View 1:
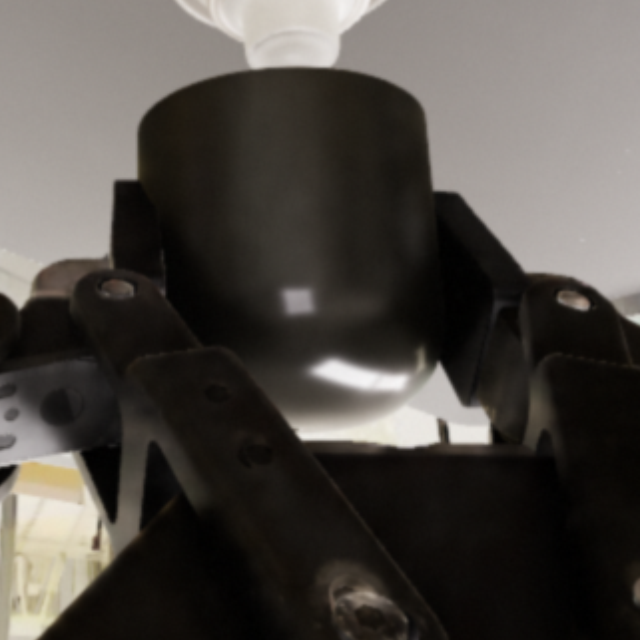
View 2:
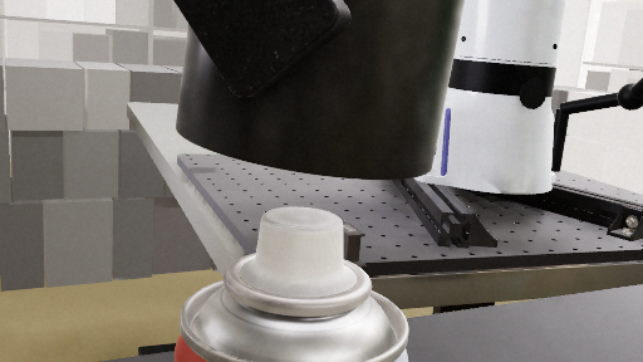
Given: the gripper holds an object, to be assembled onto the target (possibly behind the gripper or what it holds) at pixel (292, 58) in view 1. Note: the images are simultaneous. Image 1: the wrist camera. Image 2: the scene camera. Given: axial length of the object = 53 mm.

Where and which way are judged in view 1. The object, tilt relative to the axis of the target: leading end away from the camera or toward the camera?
toward

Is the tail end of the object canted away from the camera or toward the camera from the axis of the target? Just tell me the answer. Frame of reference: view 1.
away

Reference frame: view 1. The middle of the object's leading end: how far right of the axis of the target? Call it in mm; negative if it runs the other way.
-3.5
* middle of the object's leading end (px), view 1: [278, 133]
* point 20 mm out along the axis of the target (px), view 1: [299, 150]
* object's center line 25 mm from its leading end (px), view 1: [284, 264]
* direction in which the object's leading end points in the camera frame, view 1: [0.01, -0.93, 0.37]
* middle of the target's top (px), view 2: [302, 216]
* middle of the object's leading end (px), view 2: [305, 144]
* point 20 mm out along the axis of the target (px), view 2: [309, 124]
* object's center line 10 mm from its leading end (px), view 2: [312, 95]
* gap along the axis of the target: 16.3 mm
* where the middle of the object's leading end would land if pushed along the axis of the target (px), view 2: [299, 220]
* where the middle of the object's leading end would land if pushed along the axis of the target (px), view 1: [274, 59]

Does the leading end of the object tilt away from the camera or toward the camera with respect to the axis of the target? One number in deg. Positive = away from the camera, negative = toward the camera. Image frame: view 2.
1.2

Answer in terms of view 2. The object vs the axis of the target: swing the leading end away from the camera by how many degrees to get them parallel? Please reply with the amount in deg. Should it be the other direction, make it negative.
-1.2
